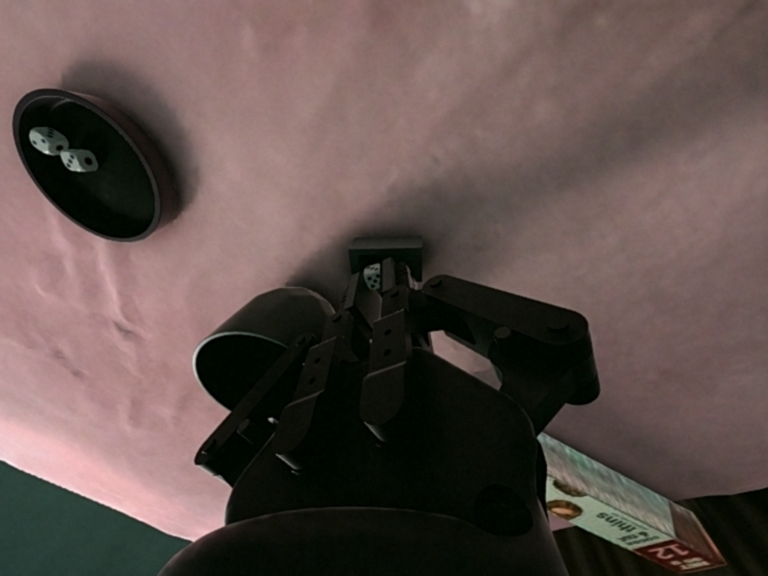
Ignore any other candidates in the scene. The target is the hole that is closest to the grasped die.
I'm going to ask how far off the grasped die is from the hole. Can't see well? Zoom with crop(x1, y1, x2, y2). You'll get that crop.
crop(320, 230, 420, 330)
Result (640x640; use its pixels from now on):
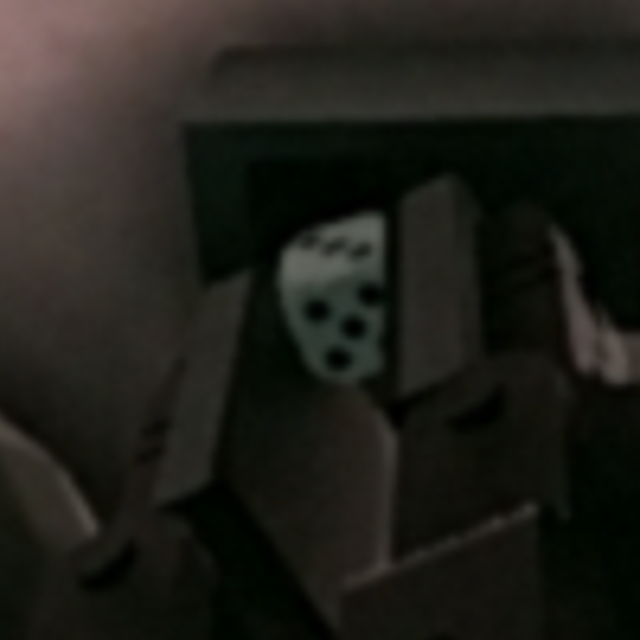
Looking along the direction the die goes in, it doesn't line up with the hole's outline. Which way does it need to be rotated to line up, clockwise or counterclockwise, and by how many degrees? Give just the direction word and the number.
clockwise 15
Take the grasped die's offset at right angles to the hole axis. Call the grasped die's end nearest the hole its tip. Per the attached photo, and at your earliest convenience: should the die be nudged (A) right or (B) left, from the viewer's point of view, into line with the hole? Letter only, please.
B
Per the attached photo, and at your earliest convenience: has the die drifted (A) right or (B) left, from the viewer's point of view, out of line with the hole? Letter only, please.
A
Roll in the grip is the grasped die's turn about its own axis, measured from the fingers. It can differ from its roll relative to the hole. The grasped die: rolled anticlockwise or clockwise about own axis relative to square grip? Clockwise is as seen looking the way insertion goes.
Clockwise
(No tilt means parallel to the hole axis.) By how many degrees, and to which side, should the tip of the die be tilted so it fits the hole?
6° to the right
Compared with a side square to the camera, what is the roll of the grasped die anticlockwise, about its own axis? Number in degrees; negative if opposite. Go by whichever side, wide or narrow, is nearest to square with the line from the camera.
+23
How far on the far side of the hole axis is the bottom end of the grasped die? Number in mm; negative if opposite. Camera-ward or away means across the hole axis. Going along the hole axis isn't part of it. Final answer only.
+0.9
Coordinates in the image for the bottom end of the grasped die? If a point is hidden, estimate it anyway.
(357,268)
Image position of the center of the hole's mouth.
(323,226)
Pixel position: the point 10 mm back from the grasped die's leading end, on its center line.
(354,323)
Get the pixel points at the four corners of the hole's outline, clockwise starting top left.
(254,169), (380,167), (390,281), (268,282)
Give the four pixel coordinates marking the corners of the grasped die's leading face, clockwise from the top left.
(281,236), (393,201), (432,300), (323,333)
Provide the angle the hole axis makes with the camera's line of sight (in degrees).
28°
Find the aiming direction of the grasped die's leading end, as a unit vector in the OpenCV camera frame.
[0.01, -0.52, 0.85]
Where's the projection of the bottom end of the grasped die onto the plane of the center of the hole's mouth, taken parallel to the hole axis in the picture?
(363,249)
